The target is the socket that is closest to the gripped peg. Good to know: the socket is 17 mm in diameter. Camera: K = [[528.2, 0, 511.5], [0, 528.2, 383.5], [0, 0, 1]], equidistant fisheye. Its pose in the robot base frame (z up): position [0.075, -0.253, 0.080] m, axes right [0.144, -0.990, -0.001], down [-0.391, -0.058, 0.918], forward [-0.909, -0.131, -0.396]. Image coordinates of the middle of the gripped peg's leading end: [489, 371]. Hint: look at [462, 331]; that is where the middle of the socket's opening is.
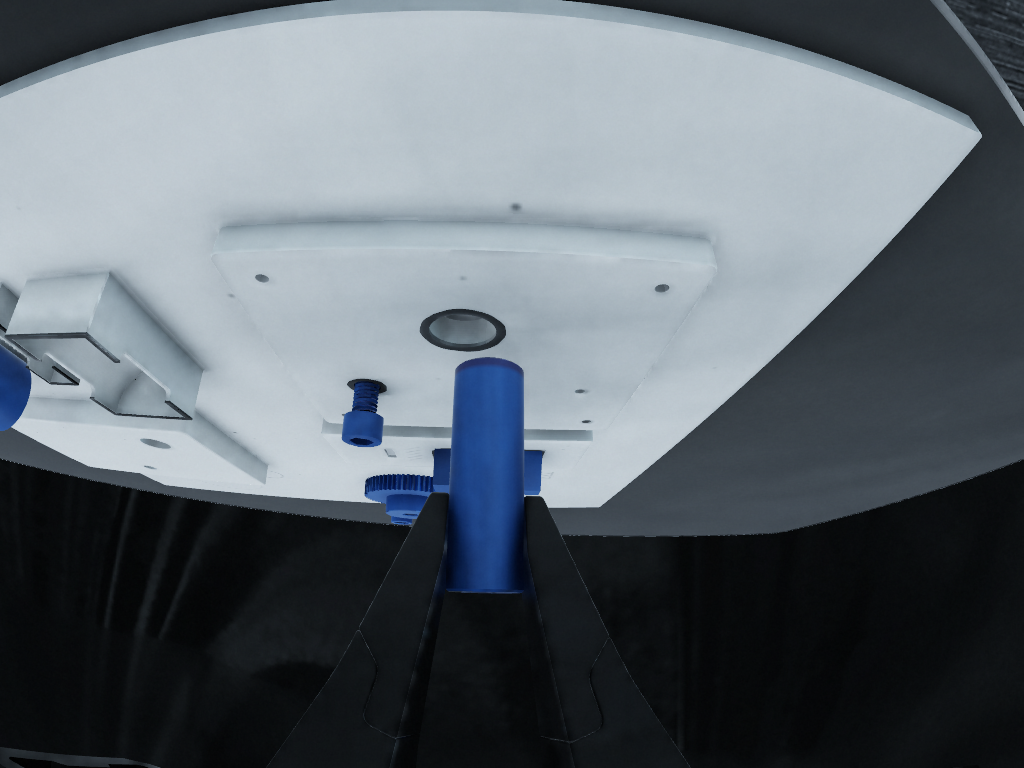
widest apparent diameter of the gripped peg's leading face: 69 px
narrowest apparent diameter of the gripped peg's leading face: 29 px
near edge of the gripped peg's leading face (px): [490, 355]
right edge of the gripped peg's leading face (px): [523, 372]
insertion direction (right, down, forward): [0.00, -0.92, 0.40]
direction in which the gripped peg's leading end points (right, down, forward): [0.01, -0.92, 0.40]
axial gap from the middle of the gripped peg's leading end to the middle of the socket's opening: 13.4 mm
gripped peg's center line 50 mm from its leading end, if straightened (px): [486, 592]
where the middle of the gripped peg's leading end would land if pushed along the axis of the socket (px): [490, 321]
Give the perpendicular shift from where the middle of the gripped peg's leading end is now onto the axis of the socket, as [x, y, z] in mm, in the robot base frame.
[-6.1, 6.5, 0.0]
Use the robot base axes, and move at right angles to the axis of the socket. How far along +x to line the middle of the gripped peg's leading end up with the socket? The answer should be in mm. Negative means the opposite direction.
-6.1
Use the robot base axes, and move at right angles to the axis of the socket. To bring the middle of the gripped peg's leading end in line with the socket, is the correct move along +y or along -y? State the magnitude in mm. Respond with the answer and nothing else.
+y, 6.5 mm
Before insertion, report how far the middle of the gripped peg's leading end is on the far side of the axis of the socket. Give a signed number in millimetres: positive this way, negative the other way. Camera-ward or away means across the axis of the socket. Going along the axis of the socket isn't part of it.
-5.7
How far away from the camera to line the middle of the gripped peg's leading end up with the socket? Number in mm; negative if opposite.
5.7
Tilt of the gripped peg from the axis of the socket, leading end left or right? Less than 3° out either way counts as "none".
none
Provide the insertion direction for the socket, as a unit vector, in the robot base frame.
[0.00, 0.00, -1.00]
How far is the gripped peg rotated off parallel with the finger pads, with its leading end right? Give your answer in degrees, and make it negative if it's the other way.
-1
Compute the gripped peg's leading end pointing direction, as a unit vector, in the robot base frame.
[-0.01, -0.01, -1.00]
